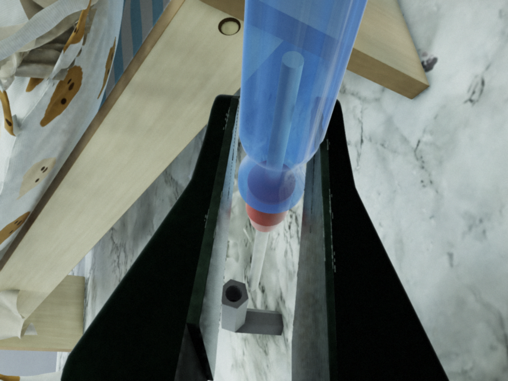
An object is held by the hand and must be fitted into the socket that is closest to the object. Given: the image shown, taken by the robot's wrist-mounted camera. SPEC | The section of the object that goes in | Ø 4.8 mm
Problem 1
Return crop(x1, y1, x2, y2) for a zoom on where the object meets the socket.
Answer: crop(190, 240, 290, 340)
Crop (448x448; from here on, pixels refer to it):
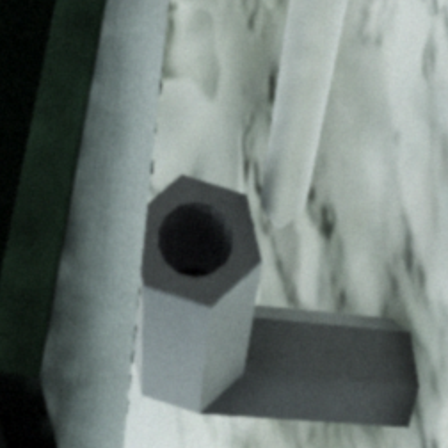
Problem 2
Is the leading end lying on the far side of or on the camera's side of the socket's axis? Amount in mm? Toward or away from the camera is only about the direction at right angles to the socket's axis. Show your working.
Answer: Leading end at (279, 221), socket at (195, 239)
Gap along the axis ≈ 2.2 mm
Pushed straight in, it lands at (278, 227)
Its miss has a component of 22.1 px away from the camera
Scale that way ≈ 9.04 px/mm
Offset = 22.1 / 9.04 = 2.4 mm
So: far side, 2.4 mm
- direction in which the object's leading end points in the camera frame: [-0.05, 0.46, 0.89]
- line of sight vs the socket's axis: 17°
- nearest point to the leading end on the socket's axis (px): (196, 233)
